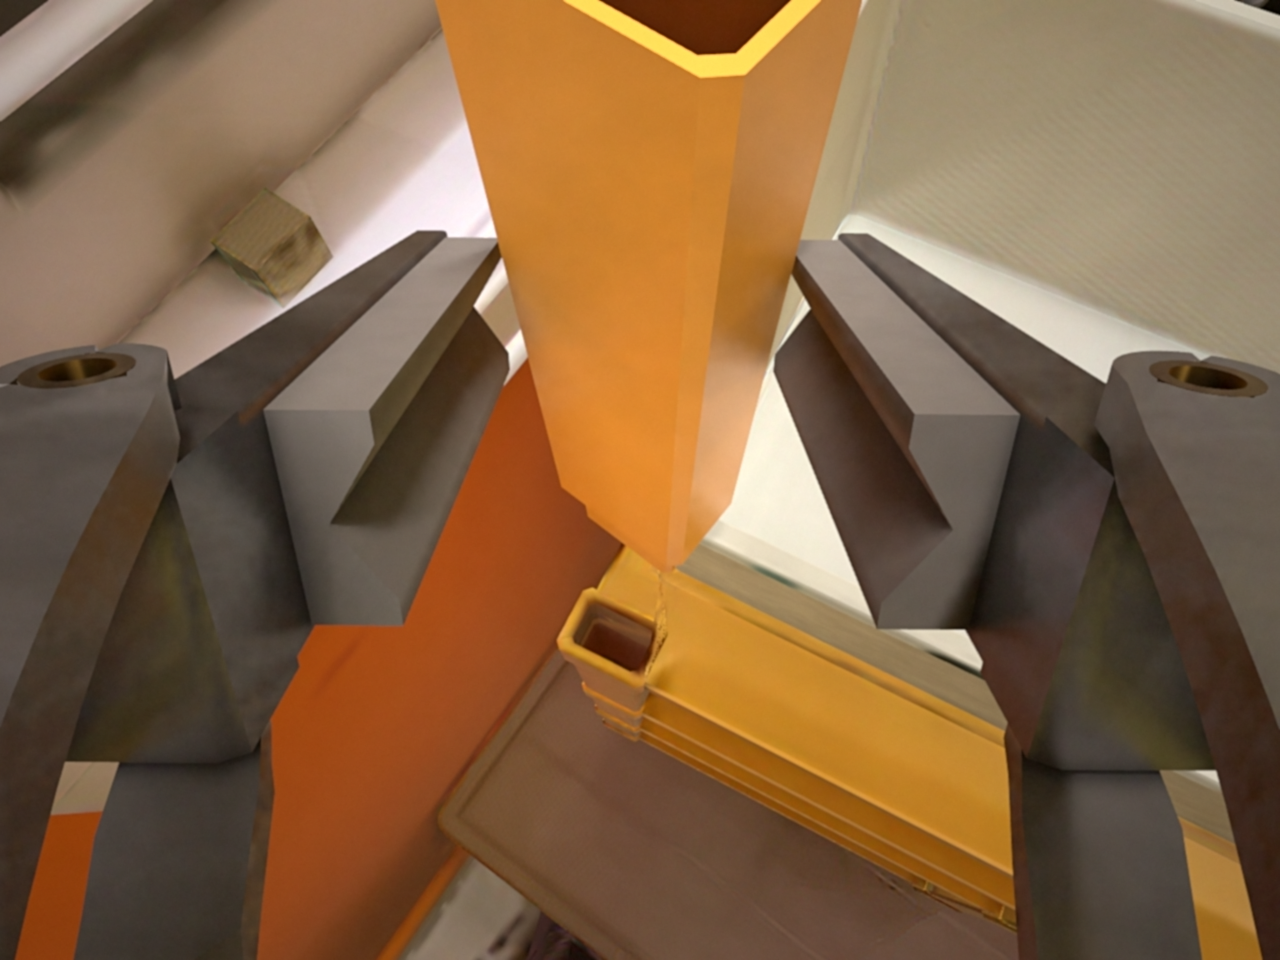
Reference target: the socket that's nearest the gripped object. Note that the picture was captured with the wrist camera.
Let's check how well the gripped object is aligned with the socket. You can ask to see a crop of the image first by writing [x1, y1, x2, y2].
[330, 170, 880, 720]
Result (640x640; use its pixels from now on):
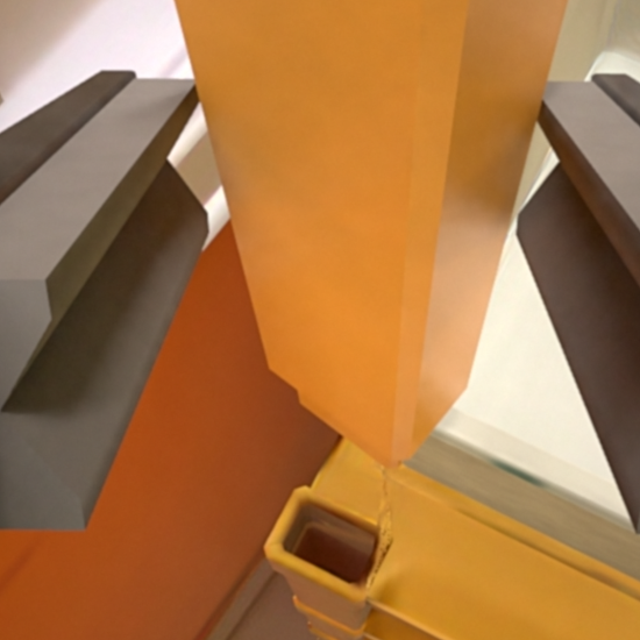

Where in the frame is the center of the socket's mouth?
(329, 543)

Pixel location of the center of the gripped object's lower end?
(366, 406)

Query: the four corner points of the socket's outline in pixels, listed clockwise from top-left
(303, 500), (379, 538), (354, 587), (278, 548)

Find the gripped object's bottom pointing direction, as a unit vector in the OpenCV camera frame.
[0.01, 0.39, 0.92]

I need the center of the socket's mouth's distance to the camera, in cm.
30.9 cm

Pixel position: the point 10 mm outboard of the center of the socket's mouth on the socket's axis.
(328, 538)

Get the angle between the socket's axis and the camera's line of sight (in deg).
9.0

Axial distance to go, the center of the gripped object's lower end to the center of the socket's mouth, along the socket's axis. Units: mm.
Can't tell exactly from nearly end-on: about 112 to 144 mm. A side view would help.

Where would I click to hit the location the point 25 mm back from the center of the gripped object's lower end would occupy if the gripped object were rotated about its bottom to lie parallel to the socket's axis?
(369, 365)

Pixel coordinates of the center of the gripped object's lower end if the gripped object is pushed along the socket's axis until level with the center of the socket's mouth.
(360, 513)

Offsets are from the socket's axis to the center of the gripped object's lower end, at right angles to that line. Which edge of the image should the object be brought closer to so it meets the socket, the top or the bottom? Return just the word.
bottom

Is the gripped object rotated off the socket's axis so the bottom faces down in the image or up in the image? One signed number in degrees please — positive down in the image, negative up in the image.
2.9

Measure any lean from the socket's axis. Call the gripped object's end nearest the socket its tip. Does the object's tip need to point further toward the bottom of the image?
No

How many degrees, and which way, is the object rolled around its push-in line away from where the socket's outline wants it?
12.0° clockwise.

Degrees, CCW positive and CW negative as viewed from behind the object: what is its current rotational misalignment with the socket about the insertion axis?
-12.0°

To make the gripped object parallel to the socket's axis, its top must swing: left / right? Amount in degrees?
1.2 degrees right
